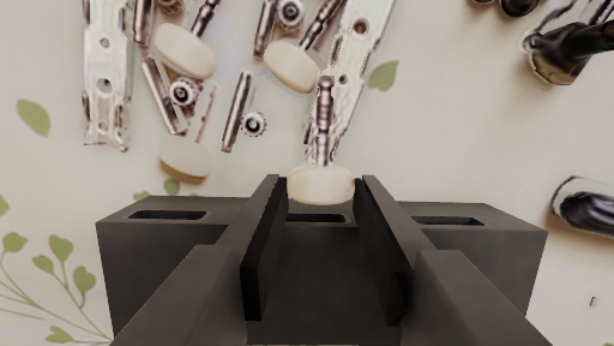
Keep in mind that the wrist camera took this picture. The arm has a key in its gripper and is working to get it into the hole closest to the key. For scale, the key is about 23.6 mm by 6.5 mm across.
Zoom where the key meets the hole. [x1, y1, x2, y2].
[120, 20, 350, 250]
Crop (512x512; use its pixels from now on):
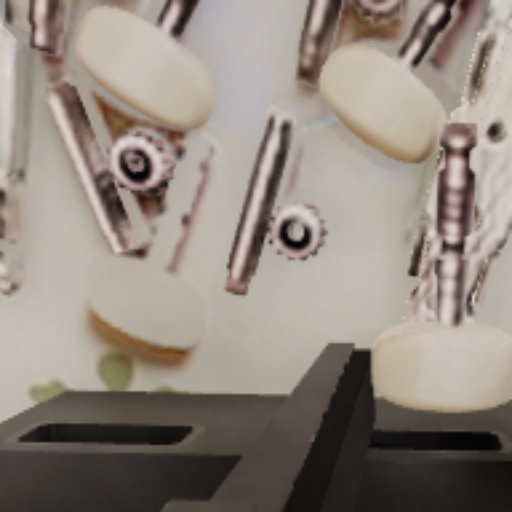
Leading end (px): [444, 406]
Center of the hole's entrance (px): [424, 440]
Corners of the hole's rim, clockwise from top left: [349, 429], [496, 432], [504, 451], [344, 448]
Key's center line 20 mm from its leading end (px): [449, 282]
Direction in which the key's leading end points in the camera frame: [-0.02, 0.95, 0.32]
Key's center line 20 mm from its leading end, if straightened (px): [450, 280]
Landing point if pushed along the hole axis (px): [442, 442]
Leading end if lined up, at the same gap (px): [425, 404]
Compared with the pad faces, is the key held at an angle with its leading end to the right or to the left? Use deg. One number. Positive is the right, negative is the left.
-1
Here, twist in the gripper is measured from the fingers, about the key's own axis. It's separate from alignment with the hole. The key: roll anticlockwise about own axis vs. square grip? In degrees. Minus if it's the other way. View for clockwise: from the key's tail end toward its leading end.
1
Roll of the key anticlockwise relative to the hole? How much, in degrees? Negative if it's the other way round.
-3
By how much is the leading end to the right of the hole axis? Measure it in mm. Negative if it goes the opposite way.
3
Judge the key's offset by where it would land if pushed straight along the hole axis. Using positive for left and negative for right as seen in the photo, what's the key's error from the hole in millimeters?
-3 mm
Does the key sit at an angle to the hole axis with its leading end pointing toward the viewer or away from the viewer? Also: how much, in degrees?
7° away
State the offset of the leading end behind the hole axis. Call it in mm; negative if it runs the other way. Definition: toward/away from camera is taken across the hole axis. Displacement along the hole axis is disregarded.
0
